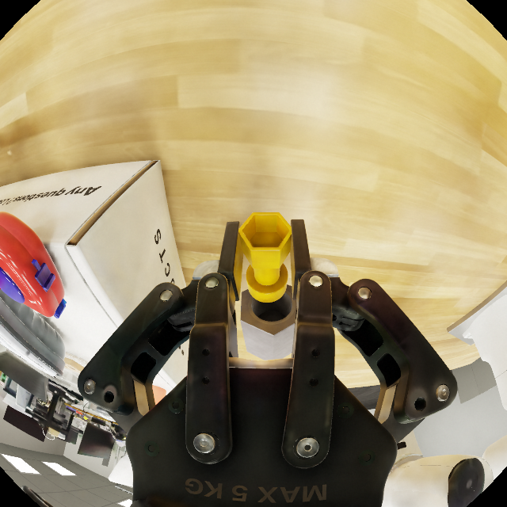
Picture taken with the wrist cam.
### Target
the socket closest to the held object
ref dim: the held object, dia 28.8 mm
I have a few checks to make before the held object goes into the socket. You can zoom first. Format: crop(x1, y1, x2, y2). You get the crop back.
crop(170, 190, 350, 370)
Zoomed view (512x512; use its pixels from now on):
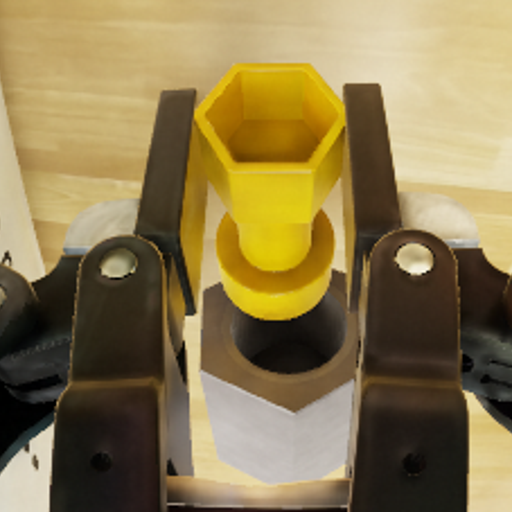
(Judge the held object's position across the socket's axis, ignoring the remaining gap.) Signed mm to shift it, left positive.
-3 mm
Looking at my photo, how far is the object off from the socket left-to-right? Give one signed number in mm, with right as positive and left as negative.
-3 mm
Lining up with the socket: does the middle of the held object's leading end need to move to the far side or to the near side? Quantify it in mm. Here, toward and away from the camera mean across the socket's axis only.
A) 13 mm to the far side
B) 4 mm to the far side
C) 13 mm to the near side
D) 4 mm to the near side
C
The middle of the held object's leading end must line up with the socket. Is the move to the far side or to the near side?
Near side
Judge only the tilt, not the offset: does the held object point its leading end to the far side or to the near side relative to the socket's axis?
Far side
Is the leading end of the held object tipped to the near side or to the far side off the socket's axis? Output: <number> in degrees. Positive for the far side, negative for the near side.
16
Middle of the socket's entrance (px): (289, 324)
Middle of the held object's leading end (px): (275, 269)
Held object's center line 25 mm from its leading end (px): (274, 223)
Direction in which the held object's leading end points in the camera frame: [0.06, 0.54, 0.84]
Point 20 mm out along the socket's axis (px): (289, 275)
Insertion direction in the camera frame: [0.06, 0.74, 0.66]
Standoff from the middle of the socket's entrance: 7 mm
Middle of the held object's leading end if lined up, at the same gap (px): (289, 307)
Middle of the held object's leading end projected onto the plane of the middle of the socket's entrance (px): (276, 287)
